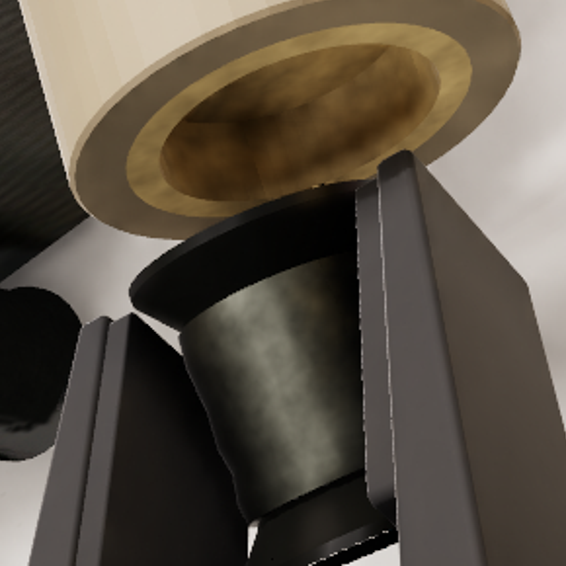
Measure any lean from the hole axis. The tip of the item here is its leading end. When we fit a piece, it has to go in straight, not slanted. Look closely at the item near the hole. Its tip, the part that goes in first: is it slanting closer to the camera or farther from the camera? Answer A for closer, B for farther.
A

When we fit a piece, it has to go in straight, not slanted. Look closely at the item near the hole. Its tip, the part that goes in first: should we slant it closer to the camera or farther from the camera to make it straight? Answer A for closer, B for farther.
B

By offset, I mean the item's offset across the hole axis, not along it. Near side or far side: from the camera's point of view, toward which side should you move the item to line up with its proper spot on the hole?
Near side

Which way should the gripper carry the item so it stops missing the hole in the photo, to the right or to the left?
It should carry it to the right.

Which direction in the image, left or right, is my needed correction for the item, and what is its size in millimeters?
Right, 8.2 mm

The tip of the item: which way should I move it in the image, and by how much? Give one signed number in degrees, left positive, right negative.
-3°

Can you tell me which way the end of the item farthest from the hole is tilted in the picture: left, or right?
Right
